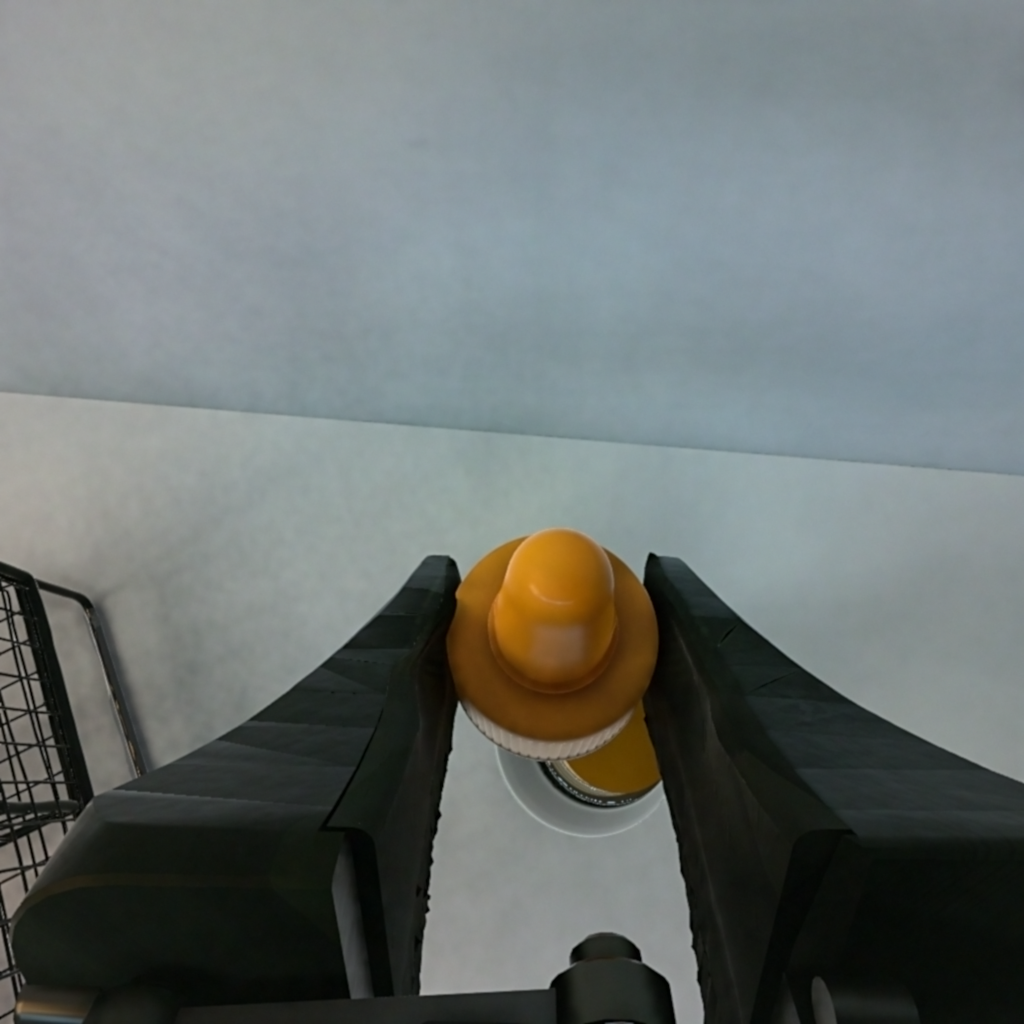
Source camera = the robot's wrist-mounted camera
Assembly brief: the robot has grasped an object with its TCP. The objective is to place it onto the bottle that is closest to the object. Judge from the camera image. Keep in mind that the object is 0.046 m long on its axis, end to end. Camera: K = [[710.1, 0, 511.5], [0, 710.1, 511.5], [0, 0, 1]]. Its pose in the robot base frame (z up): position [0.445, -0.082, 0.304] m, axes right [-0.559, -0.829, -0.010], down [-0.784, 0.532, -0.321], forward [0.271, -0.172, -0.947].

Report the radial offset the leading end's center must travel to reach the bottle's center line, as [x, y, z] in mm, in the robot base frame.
[-16.5, -7.6, 0.0]
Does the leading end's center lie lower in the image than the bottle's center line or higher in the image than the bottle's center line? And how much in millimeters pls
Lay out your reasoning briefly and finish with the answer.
Leading end at (547, 659), bottle at (617, 726)
Gap along the axis ≈ 34.1 mm
Pushed straight on, it lands at (541, 679)
Its miss has a component of 47.1 px toward the top of the picture
Scale that way ≈ 4.98 px/mm
Offset = 47.1 / 4.98 = 9.5 mm
Answer: 9.5 mm higher
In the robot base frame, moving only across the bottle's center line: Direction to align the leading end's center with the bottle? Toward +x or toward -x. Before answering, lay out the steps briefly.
Move to the right ≈ 15.5 mm, along [-0.56, -0.83, 0.00]
Move toward the bottom of the picture ≈ 9.5 mm, along [-0.83, 0.56, 0.00]
x: 15.5 × -0.56 + 9.5 × -0.83 = -16.6 mm
Answer: -x
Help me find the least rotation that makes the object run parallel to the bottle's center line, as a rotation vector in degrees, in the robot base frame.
[-3, -4, 0]
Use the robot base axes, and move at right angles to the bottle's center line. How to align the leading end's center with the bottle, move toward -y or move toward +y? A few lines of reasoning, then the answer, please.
Move to the right ≈ 15.5 mm, along [-0.56, -0.83, 0.00]
Move toward the bottom of the picture ≈ 9.5 mm, along [-0.83, 0.56, 0.00]
y: 15.5 × -0.83 + 9.5 × 0.56 = -7.5 mm
Answer: -y
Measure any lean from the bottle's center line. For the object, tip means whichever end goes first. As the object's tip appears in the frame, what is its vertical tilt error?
Tip tilted down
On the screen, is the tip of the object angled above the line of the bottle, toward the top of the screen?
No
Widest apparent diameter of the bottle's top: 130 px
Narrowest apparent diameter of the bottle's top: 122 px
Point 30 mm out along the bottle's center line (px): (641, 720)
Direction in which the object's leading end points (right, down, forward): [0.01, 0.40, 0.92]
